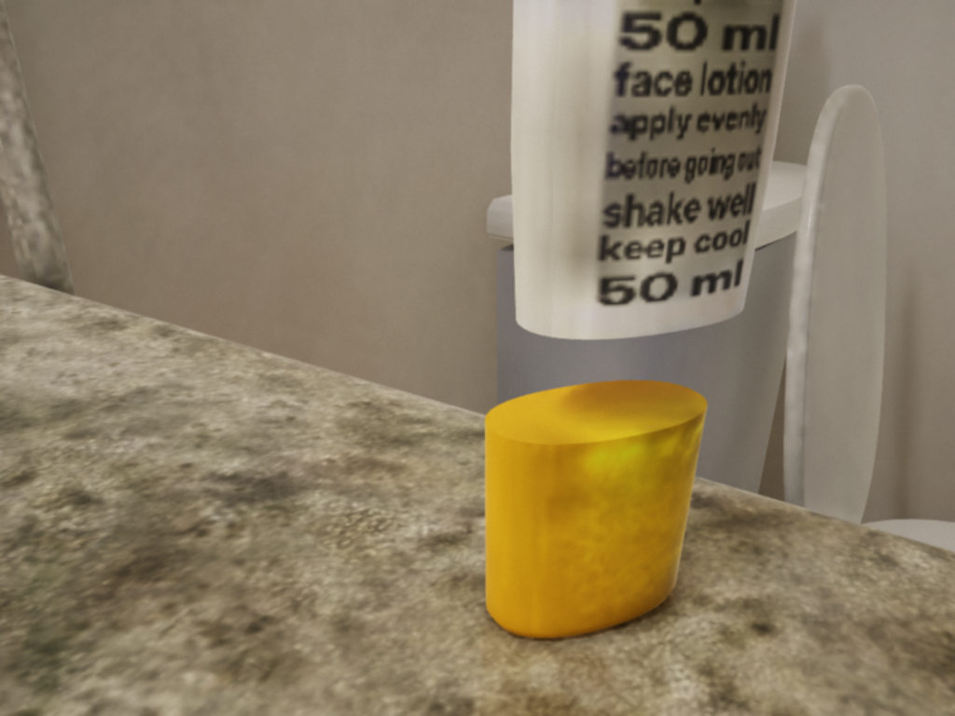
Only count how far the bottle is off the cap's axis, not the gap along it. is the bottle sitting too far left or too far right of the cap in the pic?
too far right
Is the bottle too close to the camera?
No.
